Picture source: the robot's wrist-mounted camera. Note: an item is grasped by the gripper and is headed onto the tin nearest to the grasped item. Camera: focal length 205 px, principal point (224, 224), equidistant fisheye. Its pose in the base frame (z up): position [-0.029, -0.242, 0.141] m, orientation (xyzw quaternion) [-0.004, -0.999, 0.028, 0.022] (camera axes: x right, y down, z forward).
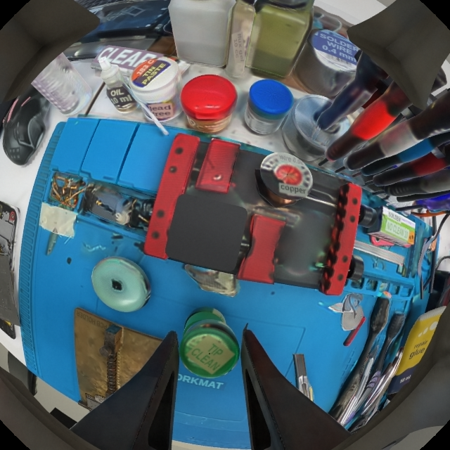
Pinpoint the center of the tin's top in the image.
(204, 338)
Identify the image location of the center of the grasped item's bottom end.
(210, 344)
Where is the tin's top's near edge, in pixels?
(205, 319)
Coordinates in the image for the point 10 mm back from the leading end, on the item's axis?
(209, 349)
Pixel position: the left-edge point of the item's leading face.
(183, 341)
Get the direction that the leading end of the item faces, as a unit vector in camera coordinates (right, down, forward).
[-0.05, 0.30, 0.95]
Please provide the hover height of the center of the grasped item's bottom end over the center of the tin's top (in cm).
1.01 cm
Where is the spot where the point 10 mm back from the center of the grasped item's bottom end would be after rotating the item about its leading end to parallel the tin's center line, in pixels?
(209, 353)
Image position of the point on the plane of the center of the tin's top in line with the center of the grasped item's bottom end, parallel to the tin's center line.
(210, 336)
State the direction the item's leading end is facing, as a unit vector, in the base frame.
[0.01, 0.24, -0.97]
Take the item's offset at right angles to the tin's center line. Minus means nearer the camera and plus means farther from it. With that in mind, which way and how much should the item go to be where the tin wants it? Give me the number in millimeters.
+2.2 mm
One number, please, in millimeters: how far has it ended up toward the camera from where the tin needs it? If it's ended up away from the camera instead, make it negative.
+2.2 mm
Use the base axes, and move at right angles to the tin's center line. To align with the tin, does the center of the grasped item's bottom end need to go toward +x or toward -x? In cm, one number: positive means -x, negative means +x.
-0.37
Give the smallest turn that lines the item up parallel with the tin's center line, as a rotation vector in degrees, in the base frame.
[-14, 1, 0]
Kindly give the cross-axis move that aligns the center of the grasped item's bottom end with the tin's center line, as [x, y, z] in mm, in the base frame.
[3.7, 1.9, 0.0]
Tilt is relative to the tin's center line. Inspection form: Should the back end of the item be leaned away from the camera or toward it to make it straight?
The back end should be leaned 14° away from the camera.
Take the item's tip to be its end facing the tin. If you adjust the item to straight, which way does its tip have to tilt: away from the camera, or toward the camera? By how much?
Toward the camera, 14 degrees
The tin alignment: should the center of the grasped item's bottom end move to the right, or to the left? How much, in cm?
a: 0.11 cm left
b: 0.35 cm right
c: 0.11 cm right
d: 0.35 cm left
d
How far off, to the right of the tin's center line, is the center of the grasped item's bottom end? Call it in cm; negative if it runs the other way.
0.35
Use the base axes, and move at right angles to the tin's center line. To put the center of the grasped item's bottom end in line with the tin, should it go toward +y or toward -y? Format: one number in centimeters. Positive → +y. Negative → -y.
0.19
